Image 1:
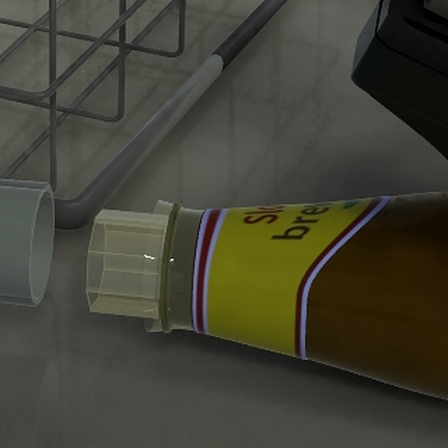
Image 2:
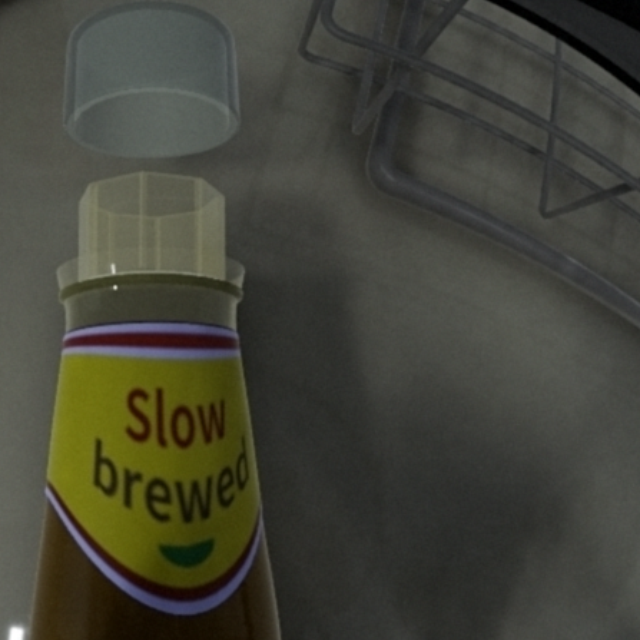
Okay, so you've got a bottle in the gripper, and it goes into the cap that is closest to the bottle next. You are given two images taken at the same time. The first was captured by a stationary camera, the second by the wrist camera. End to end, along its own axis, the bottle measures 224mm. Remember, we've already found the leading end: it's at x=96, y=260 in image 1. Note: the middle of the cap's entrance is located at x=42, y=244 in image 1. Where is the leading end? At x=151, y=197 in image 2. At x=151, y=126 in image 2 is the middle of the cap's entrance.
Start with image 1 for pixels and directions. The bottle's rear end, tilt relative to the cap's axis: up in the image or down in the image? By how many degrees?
0°
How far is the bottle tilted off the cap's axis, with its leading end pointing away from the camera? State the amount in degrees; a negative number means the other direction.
1
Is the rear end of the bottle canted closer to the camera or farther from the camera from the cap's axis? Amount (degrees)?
closer, 1°
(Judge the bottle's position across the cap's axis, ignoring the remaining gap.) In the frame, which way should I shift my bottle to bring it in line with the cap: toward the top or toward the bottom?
top
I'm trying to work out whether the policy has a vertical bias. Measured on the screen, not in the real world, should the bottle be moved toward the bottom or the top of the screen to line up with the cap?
Top
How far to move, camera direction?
1.3 mm toward the camera.
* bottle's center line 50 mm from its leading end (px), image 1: x=293, y=278
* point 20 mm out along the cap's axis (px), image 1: x=119, y=252
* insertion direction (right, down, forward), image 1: [-0.97, -0.08, 0.21]
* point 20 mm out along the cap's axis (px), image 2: x=152, y=221
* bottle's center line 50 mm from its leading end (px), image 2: x=152, y=459
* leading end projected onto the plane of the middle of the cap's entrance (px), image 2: x=150, y=133
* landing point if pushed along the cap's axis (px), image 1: x=42, y=254
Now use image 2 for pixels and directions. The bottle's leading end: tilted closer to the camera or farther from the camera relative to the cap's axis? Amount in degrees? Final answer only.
farther, 1°
